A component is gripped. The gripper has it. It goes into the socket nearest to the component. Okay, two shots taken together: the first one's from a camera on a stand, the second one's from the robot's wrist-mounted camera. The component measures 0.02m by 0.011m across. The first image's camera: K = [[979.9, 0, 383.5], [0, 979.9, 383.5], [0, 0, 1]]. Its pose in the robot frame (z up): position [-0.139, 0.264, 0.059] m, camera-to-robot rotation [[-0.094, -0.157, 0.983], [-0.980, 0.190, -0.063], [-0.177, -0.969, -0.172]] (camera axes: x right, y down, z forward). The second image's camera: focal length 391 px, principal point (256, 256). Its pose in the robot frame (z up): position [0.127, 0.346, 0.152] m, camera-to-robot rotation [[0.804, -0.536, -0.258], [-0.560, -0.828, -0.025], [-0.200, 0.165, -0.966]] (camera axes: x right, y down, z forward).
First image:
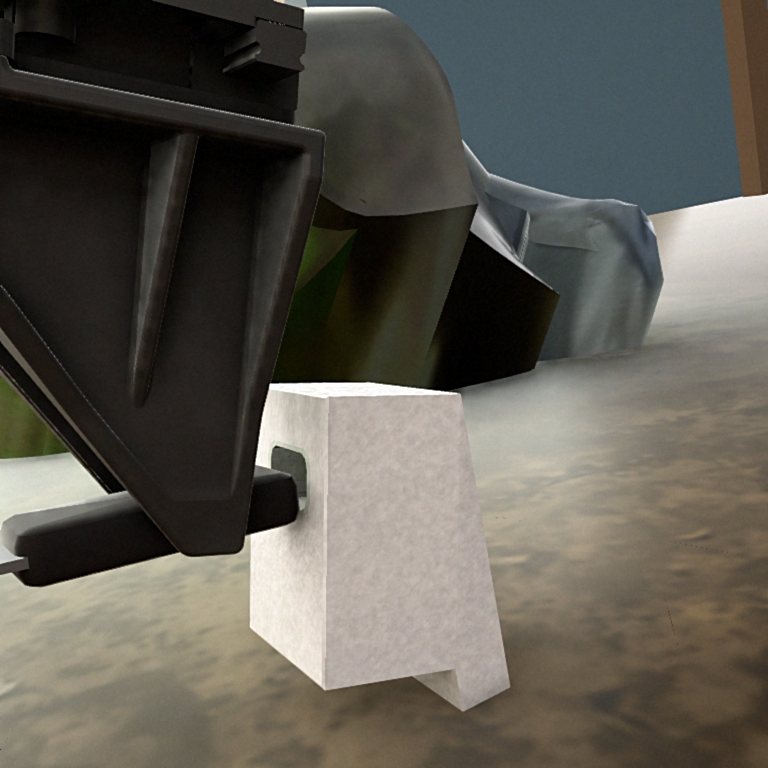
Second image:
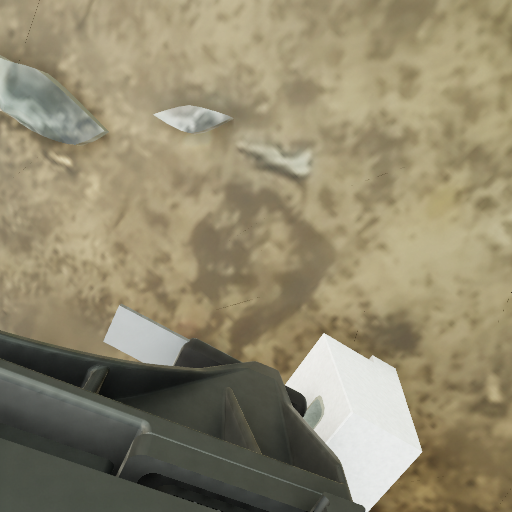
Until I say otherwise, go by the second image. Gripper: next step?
Tilt the component's back end 9 degrees toward the camera, pivoting on its leading end. Move the component 3.2 mm toward the camera. Then guide it straight in.
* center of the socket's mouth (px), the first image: (287, 476)
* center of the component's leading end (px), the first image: (283, 490)
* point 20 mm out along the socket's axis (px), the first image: (196, 482)
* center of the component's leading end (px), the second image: (298, 421)
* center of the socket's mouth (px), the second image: (305, 424)
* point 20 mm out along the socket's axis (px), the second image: (263, 401)
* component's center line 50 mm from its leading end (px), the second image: (190, 363)
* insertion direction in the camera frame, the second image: [0.84, 0.52, 0.15]
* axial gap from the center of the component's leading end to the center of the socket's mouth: 1.8 mm
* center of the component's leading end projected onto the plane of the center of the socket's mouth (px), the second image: (302, 423)
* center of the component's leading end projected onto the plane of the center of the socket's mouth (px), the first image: (291, 490)
